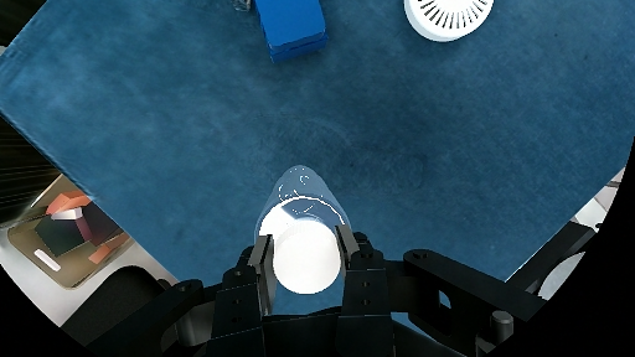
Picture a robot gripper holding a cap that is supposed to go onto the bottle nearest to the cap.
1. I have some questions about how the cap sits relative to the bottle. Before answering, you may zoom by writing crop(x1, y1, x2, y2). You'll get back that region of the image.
crop(210, 140, 350, 280)
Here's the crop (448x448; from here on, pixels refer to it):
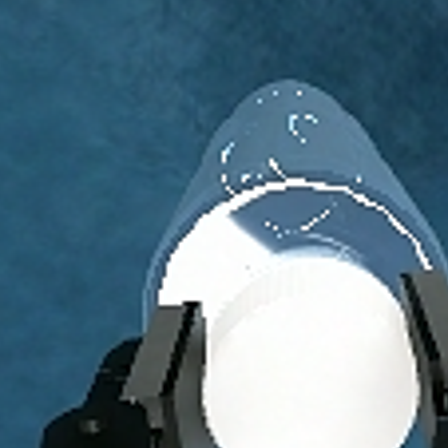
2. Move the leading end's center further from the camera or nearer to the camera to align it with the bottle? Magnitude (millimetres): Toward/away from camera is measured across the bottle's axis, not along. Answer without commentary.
3.3 mm further
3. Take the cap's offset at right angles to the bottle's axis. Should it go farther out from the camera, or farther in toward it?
Farther out from the camera, 3.3 mm.
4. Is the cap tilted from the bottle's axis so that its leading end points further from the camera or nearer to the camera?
nearer
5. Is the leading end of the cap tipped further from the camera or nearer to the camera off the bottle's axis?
nearer
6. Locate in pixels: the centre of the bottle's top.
[308, 340]
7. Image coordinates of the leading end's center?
[309, 353]
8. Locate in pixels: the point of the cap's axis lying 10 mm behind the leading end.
[311, 382]
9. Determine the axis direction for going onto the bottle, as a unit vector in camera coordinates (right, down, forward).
[-0.05, -0.11, 0.99]
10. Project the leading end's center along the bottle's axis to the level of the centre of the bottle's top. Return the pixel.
[307, 322]
